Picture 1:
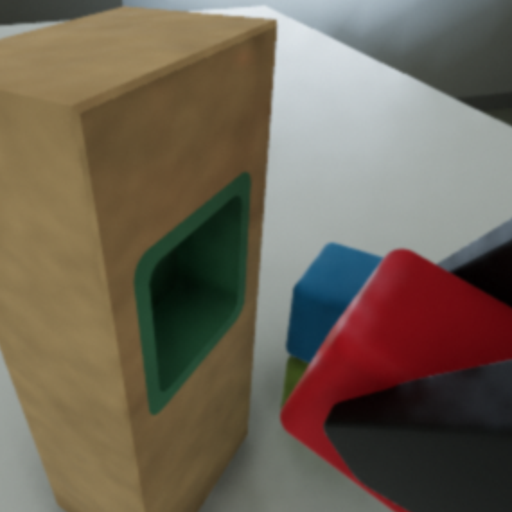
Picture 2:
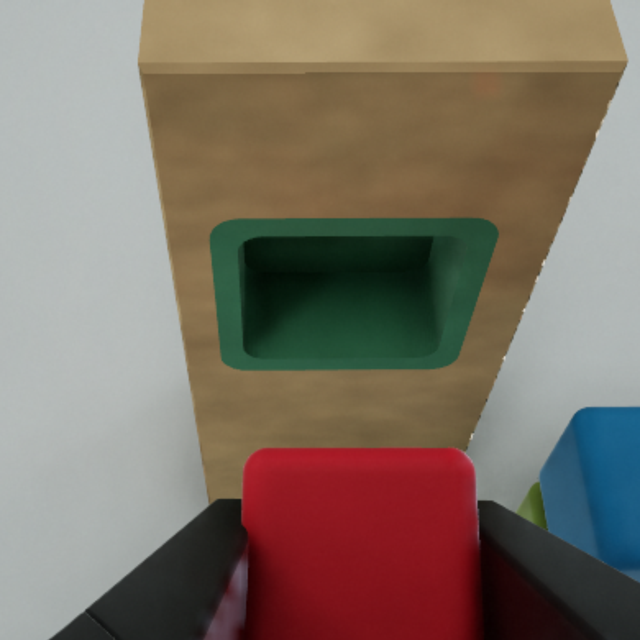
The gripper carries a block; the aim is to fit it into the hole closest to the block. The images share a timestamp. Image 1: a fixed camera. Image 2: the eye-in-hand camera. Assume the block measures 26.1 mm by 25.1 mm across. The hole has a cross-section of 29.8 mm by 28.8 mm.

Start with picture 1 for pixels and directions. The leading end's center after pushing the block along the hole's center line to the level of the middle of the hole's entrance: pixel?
(199, 280)
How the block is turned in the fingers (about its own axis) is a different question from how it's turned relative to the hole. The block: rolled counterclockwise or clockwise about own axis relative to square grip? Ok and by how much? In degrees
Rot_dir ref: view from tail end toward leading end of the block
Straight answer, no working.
2° counterclockwise
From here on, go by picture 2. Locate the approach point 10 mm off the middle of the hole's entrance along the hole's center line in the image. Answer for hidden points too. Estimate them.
(349, 367)
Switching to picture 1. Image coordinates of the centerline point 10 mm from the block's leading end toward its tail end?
(391, 371)
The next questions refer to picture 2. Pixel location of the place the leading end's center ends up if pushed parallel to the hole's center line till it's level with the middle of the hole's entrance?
(343, 289)
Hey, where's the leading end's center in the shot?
(353, 459)
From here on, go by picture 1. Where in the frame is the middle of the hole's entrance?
(201, 293)
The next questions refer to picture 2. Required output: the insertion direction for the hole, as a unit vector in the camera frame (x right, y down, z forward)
[-0.01, -0.85, 0.53]
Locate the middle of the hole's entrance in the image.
(346, 303)
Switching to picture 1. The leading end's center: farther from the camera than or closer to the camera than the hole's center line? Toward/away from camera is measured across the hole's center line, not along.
closer
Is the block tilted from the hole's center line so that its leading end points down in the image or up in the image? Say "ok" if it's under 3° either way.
up
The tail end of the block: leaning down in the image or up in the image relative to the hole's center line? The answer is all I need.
down
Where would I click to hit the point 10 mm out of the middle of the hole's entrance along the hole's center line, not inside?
(250, 312)
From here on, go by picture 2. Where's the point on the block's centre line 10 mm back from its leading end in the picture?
(354, 545)
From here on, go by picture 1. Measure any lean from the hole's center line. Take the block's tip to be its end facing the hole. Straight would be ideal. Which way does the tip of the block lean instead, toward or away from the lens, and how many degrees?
Toward the lens, 12°
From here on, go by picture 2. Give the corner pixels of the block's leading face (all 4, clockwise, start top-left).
(244, 444), (474, 444), (441, 471), (256, 471)
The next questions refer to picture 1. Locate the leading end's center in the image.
(332, 333)
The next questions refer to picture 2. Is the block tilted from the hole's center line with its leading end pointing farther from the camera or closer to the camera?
closer
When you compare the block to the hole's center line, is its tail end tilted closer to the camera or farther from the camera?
farther
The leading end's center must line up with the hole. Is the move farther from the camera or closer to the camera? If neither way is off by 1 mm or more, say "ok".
farther
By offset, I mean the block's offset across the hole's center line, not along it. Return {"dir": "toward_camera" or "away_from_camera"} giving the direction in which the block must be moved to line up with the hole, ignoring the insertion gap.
{"dir": "away_from_camera"}
